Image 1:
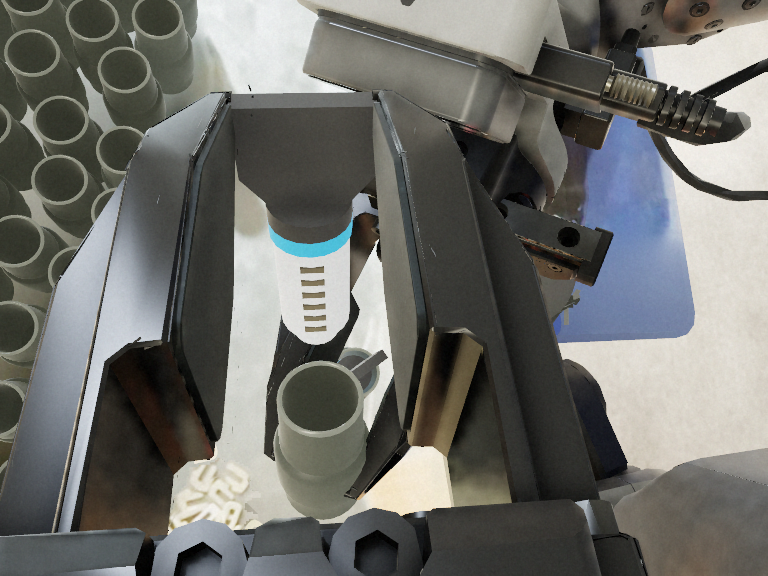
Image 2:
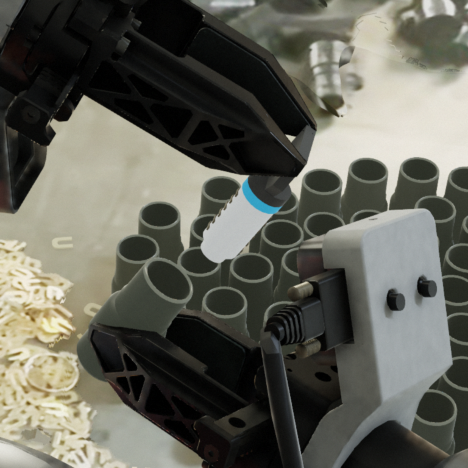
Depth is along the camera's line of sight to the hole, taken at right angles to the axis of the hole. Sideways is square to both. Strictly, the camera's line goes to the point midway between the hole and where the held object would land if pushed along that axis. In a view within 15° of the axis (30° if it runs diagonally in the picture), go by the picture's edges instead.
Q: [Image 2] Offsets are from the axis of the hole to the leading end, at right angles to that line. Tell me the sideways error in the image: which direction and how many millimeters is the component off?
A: Right, 5.5 mm
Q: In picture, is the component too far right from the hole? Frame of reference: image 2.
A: Yes
